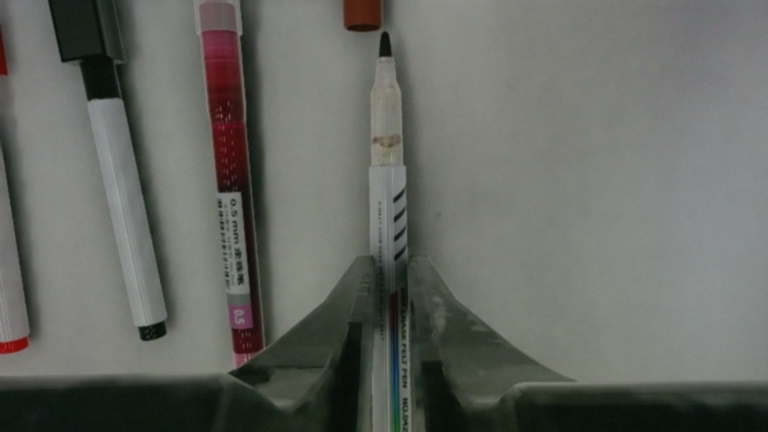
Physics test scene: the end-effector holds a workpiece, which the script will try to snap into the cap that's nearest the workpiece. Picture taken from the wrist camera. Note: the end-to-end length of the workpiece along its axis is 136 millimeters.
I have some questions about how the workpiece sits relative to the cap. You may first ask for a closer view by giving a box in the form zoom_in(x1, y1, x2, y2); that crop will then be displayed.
zoom_in(340, 0, 510, 170)
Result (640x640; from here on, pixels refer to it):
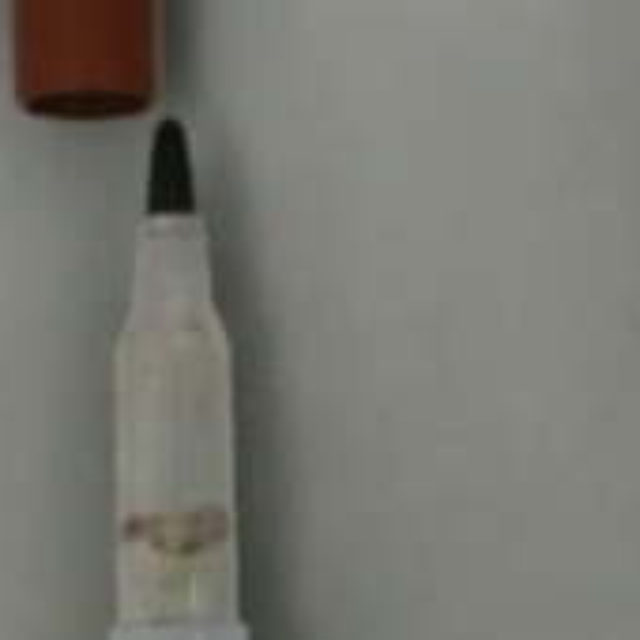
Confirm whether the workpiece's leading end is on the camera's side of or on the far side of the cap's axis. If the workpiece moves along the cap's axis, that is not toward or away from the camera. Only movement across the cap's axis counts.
camera's side
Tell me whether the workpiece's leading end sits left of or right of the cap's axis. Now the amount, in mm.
6 mm right
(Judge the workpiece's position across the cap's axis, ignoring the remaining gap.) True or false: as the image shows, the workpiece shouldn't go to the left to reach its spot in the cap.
False
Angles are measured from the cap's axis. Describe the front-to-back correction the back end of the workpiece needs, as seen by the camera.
Leaning away from the camera
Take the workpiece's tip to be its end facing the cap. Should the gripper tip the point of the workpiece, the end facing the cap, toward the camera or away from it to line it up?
Toward the camera
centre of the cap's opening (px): [87, 106]
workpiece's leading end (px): [169, 118]
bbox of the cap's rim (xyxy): [25, 92, 149, 119]
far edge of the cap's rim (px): [89, 119]
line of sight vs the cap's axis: 78°
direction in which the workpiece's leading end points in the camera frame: [-0.02, -1.00, -0.07]
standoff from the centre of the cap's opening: 2 mm
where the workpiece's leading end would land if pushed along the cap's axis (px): [169, 96]
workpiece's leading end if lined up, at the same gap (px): [88, 128]
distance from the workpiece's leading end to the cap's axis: 7 mm
